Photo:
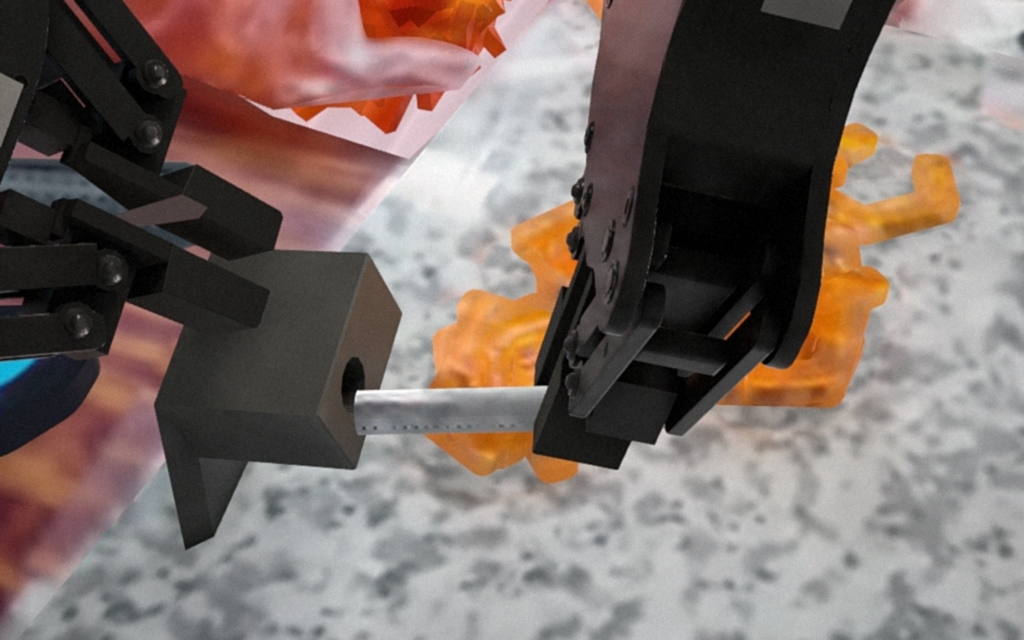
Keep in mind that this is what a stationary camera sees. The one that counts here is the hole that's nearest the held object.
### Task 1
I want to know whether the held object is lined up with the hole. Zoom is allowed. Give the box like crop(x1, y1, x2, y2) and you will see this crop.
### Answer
crop(250, 200, 580, 530)
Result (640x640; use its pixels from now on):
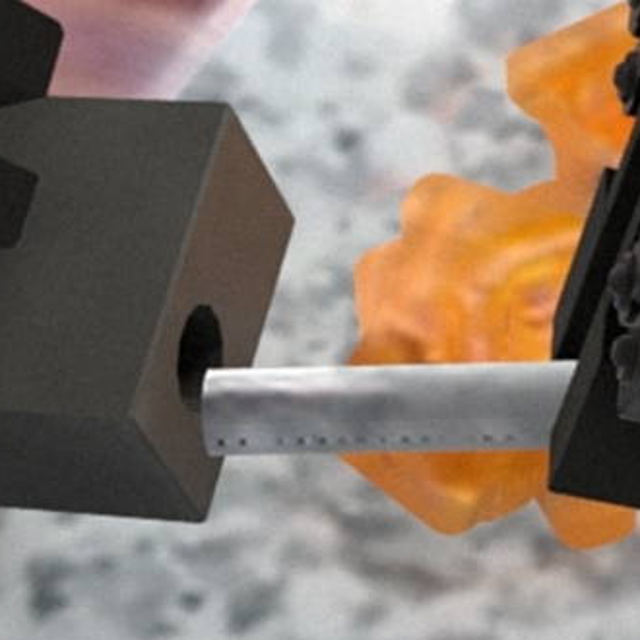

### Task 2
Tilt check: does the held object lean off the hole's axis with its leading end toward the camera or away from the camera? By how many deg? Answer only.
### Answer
Toward, 12°

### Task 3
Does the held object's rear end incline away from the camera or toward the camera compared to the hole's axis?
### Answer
Away

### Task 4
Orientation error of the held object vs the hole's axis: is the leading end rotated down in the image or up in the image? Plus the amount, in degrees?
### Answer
Down, 5°

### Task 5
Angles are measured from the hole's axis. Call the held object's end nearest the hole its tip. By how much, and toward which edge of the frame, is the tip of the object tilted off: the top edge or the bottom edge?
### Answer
5° toward the bottom edge

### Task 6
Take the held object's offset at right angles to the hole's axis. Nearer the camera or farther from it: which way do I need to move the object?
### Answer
Farther from it.

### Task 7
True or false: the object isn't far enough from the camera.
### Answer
True

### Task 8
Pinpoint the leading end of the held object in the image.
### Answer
(211, 412)

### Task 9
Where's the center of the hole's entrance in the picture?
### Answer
(200, 358)

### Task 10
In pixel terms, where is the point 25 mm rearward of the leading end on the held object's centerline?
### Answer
(486, 406)

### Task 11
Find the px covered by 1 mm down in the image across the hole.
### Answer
10.7

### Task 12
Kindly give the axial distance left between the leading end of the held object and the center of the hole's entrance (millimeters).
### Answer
5.3 mm

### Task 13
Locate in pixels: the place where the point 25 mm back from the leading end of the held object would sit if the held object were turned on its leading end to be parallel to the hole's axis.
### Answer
(471, 431)

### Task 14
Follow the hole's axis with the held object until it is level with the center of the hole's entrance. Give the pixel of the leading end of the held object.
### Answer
(158, 409)
